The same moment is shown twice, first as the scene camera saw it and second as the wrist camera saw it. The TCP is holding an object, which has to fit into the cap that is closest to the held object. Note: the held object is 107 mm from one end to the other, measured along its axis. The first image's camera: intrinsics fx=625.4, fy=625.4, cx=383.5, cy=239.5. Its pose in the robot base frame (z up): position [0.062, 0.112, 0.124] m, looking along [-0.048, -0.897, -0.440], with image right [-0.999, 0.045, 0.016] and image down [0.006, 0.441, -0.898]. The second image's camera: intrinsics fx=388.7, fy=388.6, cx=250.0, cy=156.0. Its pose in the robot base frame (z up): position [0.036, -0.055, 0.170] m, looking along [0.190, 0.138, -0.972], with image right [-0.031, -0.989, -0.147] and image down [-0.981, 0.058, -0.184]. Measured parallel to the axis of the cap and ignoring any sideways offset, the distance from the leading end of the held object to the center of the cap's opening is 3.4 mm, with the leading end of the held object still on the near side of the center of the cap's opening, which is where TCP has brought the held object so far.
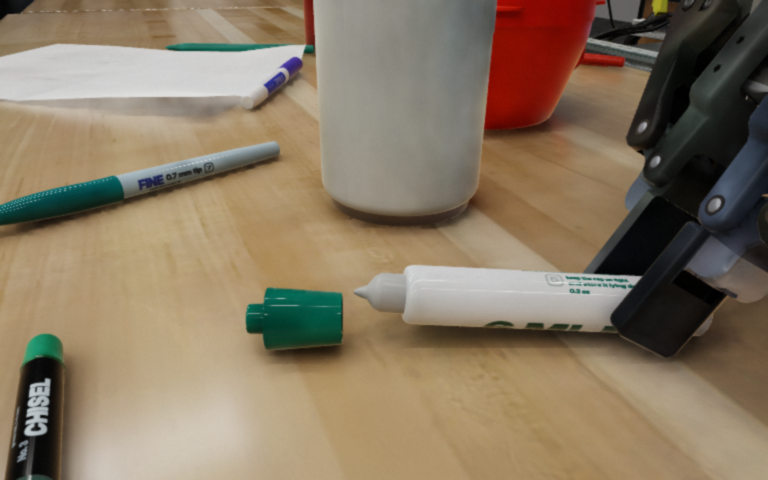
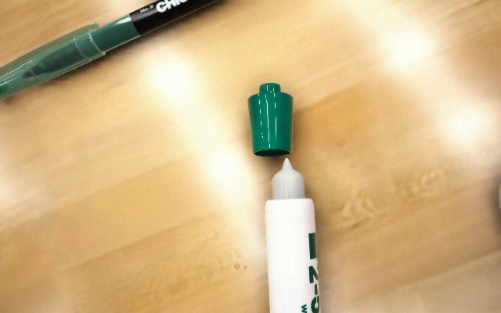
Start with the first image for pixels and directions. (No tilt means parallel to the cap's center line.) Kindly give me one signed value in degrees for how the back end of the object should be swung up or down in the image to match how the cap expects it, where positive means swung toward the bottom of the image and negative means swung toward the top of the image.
-3°
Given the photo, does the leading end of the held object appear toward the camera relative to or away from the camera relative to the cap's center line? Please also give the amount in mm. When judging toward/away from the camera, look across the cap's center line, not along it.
1.9 mm away
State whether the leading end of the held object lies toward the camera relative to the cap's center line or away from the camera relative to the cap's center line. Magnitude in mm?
1.9 mm away
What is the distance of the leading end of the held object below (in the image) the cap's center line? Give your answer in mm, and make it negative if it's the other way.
-7.8
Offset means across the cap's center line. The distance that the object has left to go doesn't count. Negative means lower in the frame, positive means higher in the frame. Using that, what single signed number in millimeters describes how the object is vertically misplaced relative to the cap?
+7.8 mm
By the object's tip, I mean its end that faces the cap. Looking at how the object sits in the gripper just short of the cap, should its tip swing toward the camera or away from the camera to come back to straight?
Its tip should swing 3° away from the camera.
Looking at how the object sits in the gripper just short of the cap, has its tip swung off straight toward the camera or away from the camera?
Its tip has swung 3° toward the camera.
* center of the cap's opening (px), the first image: (342, 318)
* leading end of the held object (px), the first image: (353, 291)
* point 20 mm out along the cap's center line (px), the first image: (410, 317)
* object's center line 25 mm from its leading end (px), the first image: (437, 295)
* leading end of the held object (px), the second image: (286, 158)
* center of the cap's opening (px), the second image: (272, 153)
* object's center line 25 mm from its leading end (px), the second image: (290, 227)
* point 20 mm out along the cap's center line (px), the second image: (273, 205)
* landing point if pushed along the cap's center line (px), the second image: (286, 149)
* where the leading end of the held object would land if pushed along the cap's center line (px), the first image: (342, 291)
